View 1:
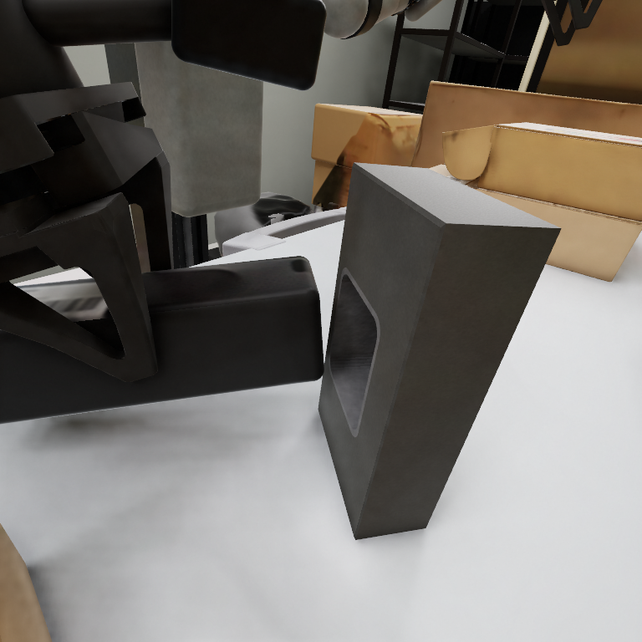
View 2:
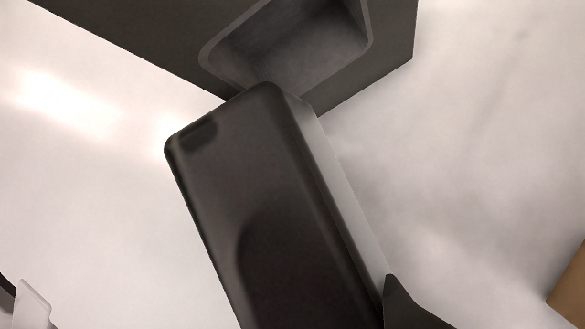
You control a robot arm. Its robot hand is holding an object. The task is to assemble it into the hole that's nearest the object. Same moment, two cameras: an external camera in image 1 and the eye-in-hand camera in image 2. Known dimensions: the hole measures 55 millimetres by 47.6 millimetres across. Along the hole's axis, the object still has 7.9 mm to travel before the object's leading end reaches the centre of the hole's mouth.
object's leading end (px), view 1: [316, 315]
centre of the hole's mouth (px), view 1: [349, 350]
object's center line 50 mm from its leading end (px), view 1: [214, 328]
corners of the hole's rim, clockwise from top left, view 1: [343, 268], [379, 327], [354, 436], [329, 365]
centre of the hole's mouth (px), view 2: [300, 51]
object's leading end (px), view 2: [242, 117]
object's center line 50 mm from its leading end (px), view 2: [300, 239]
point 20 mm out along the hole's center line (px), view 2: [327, 98]
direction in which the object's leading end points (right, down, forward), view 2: [-0.43, -0.90, 0.07]
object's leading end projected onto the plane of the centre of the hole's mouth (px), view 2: [234, 100]
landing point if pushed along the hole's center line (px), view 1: [332, 315]

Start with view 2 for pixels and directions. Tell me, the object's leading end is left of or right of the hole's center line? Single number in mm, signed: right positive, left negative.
-29.5

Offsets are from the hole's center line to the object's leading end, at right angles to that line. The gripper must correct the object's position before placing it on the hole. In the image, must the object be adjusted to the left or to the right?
To the right

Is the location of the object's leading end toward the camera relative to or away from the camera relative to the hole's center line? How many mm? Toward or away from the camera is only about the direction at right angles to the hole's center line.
away, 7.7 mm

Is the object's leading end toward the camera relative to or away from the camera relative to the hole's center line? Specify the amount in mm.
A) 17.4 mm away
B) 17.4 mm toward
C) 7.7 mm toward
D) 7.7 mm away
D

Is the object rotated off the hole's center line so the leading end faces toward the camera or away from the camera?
toward

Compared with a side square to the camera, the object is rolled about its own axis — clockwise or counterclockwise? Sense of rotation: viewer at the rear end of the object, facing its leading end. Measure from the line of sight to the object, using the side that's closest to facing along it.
counterclockwise

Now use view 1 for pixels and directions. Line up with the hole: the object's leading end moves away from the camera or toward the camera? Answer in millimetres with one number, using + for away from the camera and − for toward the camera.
-25.8
